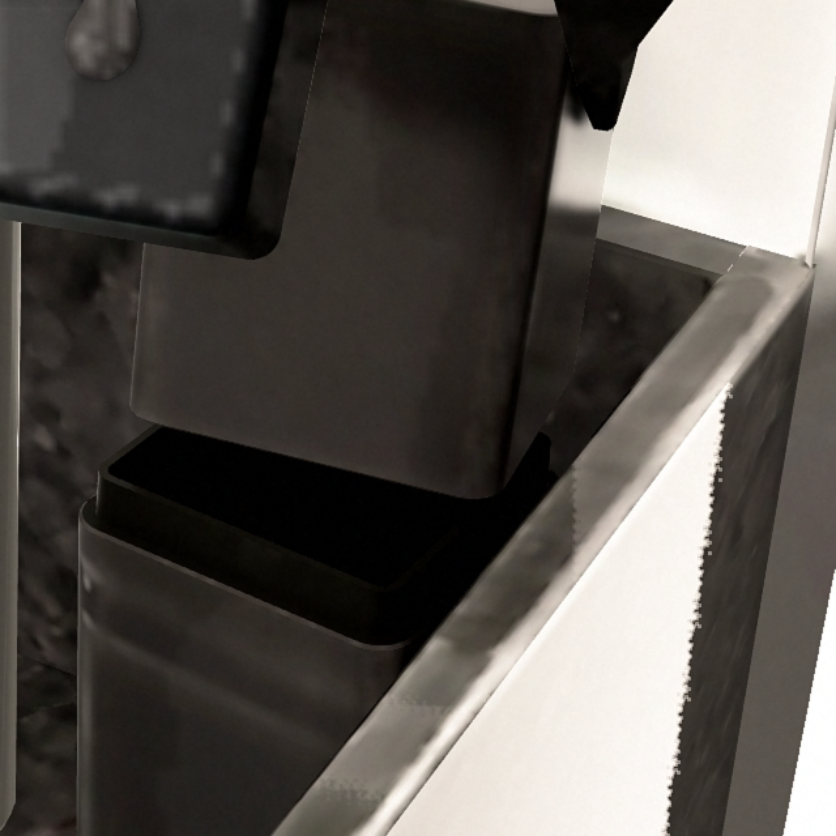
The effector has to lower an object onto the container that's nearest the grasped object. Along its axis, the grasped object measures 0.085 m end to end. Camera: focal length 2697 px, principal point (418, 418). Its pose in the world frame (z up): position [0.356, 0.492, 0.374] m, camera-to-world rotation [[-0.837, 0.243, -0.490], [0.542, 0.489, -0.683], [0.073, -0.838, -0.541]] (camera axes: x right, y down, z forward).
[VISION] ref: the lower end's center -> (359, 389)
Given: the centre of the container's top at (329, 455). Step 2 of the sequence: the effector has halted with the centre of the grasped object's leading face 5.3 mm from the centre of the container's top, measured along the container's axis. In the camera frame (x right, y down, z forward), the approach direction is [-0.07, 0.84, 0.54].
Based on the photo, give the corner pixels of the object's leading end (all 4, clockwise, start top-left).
(243, 286), (581, 364), (493, 508), (116, 416)

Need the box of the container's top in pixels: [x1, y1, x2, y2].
[88, 331, 559, 599]

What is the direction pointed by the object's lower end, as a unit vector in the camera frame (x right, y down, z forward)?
[-0.12, 0.90, 0.43]

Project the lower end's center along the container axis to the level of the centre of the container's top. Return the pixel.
(357, 414)

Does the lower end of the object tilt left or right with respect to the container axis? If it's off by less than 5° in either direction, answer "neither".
neither

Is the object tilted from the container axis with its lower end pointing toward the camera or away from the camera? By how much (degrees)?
toward, 7°

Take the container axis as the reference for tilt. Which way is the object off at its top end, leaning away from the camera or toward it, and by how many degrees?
Away from the camera, 7°

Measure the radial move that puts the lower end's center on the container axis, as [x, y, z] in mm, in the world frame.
[11.7, 9.2, 0.0]

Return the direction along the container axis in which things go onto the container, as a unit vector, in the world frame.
[0.00, 0.00, -1.00]

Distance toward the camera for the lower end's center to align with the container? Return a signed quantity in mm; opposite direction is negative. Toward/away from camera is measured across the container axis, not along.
14.2

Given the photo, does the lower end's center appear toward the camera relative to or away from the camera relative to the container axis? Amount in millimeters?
away, 14.2 mm

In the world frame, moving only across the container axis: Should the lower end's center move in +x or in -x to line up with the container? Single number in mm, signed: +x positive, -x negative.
11.7

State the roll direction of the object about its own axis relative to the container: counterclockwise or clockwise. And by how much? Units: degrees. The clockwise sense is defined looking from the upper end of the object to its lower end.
counterclockwise, 14°

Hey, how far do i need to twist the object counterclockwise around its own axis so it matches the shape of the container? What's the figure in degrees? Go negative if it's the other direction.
-14

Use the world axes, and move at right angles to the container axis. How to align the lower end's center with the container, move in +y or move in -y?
+y

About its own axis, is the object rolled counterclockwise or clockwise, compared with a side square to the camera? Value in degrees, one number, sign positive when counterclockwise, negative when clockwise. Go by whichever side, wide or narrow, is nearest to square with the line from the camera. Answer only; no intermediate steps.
-14

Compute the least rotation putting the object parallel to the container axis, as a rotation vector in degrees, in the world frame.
[-5, 6, 0]
